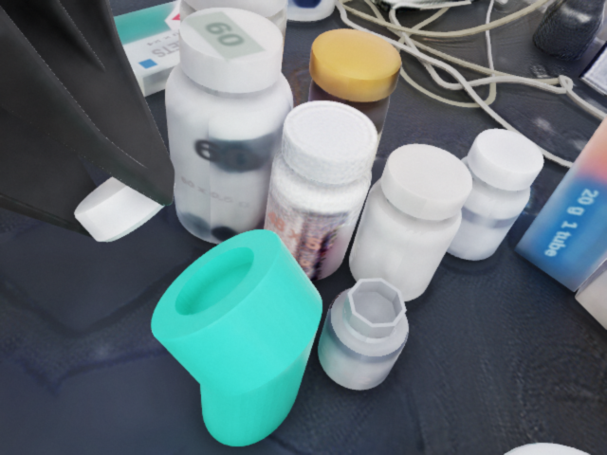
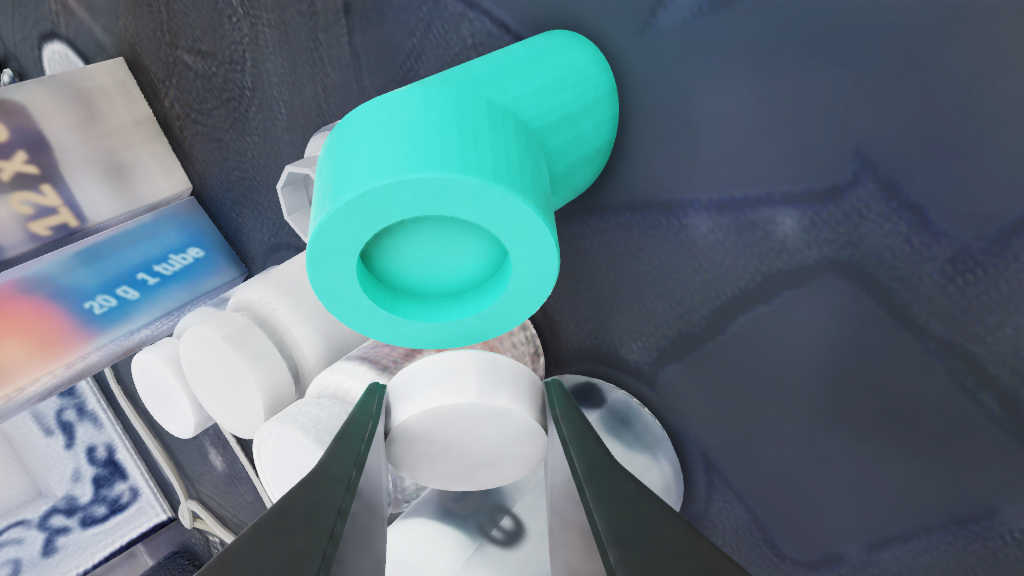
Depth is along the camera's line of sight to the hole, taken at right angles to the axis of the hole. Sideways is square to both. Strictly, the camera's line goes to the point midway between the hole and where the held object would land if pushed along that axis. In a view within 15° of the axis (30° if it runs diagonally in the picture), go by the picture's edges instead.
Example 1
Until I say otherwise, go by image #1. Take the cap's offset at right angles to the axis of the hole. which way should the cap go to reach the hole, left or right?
right
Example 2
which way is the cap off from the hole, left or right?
left
